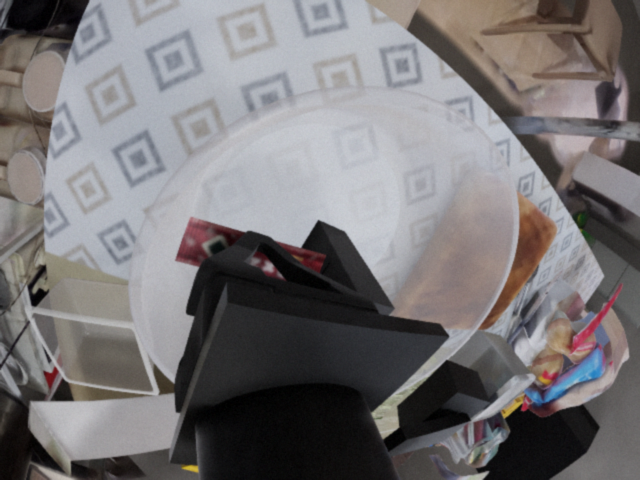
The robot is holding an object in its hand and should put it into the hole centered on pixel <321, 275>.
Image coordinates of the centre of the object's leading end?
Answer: [319, 273]
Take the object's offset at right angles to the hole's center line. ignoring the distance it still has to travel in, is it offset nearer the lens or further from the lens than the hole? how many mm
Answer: nearer the lens, 10.9 mm
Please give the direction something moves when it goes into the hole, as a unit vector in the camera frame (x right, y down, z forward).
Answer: [0.82, 0.34, 0.45]
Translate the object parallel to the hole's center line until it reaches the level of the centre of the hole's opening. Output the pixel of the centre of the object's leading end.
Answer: [329, 277]
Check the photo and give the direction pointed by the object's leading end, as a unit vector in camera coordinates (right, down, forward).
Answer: [0.84, 0.25, 0.49]
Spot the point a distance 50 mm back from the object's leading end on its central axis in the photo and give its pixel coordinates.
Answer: [245, 256]
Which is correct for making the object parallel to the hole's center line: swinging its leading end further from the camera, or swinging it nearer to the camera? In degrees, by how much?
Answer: nearer, 2°
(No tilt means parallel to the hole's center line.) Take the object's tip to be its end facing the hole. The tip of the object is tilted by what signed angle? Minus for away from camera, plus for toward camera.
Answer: -2°
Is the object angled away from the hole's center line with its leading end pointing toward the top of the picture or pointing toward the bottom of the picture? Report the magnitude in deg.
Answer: up, 5°
